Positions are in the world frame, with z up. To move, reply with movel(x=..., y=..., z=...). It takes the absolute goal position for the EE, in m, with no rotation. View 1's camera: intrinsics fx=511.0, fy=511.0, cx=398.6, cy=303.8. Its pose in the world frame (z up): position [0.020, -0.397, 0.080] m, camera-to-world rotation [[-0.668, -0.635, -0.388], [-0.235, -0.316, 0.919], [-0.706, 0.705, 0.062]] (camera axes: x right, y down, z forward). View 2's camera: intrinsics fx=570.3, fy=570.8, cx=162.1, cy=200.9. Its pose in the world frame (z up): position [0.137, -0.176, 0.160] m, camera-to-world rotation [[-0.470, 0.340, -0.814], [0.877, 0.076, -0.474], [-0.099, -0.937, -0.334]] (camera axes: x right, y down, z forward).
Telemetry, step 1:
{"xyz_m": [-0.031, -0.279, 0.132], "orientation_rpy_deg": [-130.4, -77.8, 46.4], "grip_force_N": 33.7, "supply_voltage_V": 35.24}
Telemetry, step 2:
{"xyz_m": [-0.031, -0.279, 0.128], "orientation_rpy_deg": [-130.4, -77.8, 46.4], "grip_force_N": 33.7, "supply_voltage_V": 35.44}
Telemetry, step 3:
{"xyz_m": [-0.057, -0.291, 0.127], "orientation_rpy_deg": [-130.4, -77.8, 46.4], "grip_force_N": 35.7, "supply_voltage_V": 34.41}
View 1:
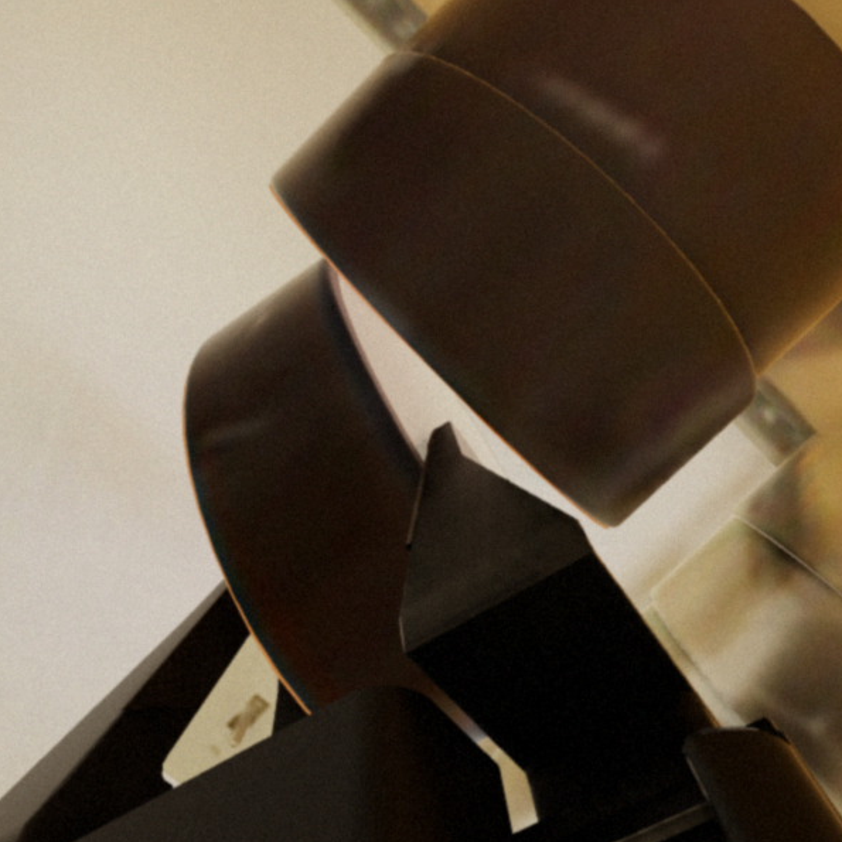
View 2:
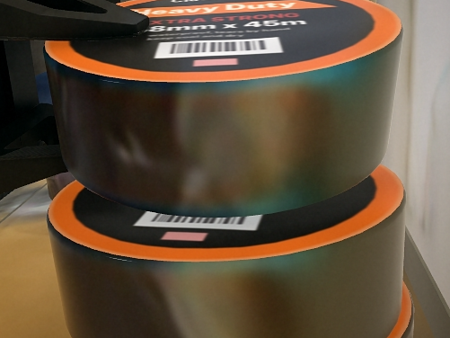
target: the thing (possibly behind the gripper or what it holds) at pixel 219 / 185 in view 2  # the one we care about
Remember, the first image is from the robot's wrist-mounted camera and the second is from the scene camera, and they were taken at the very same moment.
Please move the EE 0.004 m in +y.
movel(x=-0.057, y=-0.287, z=0.127)
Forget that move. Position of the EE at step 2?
[-0.031, -0.279, 0.128]
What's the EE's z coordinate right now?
0.127
